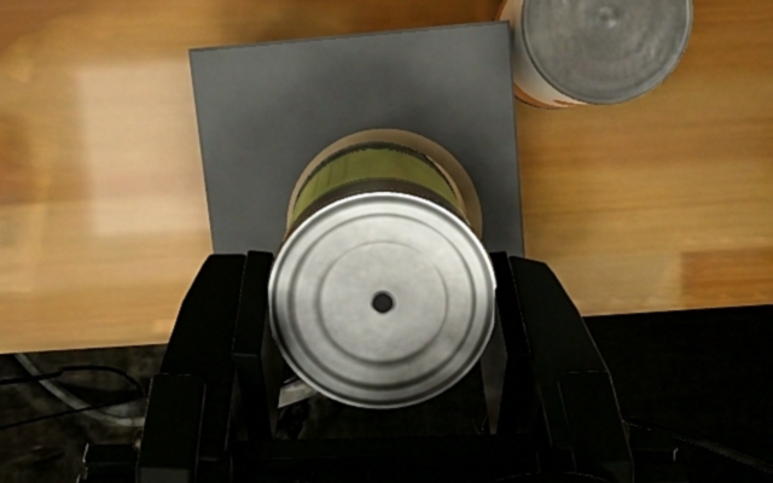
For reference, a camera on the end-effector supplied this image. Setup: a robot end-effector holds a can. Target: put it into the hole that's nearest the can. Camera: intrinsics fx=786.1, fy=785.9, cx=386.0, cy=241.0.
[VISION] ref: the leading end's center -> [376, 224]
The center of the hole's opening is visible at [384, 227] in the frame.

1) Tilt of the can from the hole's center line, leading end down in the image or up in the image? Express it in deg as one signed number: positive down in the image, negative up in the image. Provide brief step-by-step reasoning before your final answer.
Leading end at [376, 224]
50 mm back along its center line: [381, 286]
If it were straight, that would be at [377, 254]
The difference has a component of 31.6 px down in the image
At about 4.95 px/mm, that's 31.6 / 4.95 = 6.4 mm
Its back end leans asin(6.4 / 50) = 7° that way, so its leading end points up in the image
Final answer: -7

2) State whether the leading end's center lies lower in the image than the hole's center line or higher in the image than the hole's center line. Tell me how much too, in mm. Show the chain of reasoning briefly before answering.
Leading end at [376, 224], hole at [384, 227]
Gap along the axis ≈ 10.6 mm
Pushed straight in, it lands at [376, 219]
Its miss has a component of 8.1 px up in the image
Scale that way ≈ 3.62 px/mm
Offset = 8.1 / 3.62 = 2.2 mm
Final answer: 2.2 mm higher

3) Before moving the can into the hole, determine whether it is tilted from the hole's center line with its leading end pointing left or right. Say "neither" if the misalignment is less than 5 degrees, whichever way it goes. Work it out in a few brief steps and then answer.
Leading end at [376, 224]
50 mm back along its center line: [381, 286]
If it were straight, that would be at [377, 254]
The difference has a component of 3.5 px right
At about 5.03 px/mm, that's 3.5 / 5.03 = 0.7 mm
Its back end leans asin(0.7 / 50) = 1° that way, so its leading end points left
Final answer: neither

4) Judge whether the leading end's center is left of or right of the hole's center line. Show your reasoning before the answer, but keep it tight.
Leading end at [376, 224], hole at [384, 227]
Gap along the axis ≈ 10.6 mm
Pushed straight in, it lands at [376, 219]
Its miss has a component of 8.7 px left
Scale that way ≈ 3.64 px/mm
Offset = 8.7 / 3.64 = 2.4 mm
Final answer: left
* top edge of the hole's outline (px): [384, 144]
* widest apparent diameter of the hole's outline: 165 px
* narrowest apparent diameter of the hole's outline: 162 px
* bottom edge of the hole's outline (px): [384, 307]
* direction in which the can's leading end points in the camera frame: [-0.03, -0.27, 0.96]
